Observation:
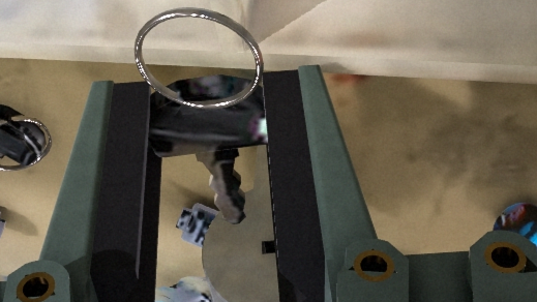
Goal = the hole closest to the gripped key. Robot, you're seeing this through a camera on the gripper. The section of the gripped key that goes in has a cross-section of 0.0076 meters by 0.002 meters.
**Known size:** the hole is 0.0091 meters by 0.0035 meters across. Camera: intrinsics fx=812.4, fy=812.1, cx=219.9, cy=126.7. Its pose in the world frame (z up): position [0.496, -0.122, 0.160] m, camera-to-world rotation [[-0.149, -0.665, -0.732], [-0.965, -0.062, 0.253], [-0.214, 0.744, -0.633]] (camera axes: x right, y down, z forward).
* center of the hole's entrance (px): x=281, y=245
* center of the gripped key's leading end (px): x=235, y=220
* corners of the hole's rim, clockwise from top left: x=264, y=241, x=298, y=238, x=299, y=250, x=264, y=253
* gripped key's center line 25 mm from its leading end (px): x=221, y=167
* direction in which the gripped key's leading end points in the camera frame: [0.15, 0.58, 0.80]
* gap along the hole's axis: 12.0 mm
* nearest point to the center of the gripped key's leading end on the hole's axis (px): x=277, y=219
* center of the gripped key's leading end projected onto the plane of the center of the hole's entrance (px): x=241, y=246
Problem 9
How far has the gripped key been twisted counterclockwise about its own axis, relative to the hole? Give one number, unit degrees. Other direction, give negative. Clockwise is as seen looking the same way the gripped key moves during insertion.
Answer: 2
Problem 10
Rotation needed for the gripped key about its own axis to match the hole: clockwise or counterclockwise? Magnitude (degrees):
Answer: 2 deg clockwise
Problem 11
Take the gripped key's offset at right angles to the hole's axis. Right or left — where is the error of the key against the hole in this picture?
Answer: Left
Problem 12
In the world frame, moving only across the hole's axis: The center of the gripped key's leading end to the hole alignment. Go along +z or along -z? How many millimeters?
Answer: 1.5 mm -z
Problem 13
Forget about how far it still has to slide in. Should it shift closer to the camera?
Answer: Yes
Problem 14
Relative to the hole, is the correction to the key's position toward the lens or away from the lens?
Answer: Toward the lens
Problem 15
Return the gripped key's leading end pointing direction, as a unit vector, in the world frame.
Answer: [-0.99, 0.02, -0.10]
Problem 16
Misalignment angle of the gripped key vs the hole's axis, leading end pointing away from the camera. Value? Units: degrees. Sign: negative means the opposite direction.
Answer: 6
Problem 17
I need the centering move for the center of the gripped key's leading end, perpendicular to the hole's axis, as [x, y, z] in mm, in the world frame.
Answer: [0.0, -10.4, -1.5]
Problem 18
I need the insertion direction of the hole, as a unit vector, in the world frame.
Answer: [-1.00, 0.00, 0.00]
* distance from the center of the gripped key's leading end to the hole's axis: 10.5 mm
